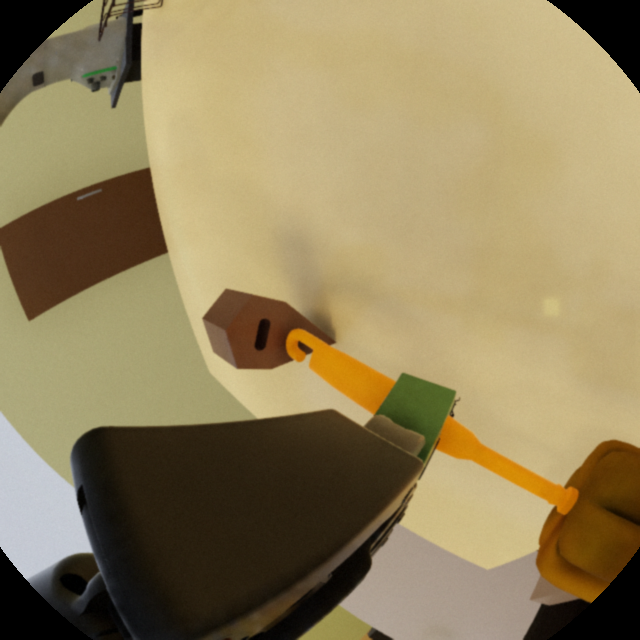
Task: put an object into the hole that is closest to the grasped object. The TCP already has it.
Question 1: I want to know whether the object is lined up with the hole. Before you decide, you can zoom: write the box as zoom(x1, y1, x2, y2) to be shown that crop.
zoom(230, 240, 410, 420)
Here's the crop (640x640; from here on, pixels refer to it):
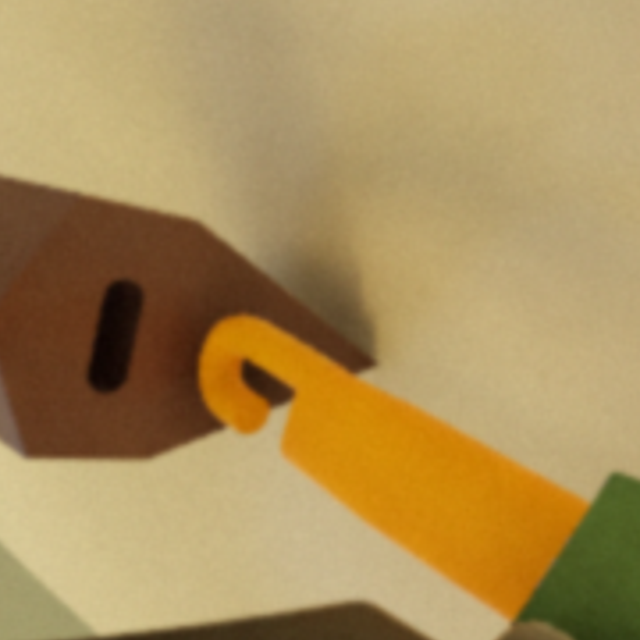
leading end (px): (210, 348)
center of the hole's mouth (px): (115, 336)
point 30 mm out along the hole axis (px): (247, 391)
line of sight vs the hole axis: 37°
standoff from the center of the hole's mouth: 2.9 mm
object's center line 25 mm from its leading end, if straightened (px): (323, 390)

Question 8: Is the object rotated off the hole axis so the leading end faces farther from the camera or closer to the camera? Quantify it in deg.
1° farther

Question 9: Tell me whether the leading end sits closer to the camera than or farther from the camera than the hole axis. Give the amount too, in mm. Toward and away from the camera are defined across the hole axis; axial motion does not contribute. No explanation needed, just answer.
16.2 mm farther

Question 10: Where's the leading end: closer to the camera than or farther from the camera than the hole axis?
farther

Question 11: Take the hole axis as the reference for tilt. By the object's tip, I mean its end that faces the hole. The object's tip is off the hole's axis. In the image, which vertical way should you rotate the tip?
Down
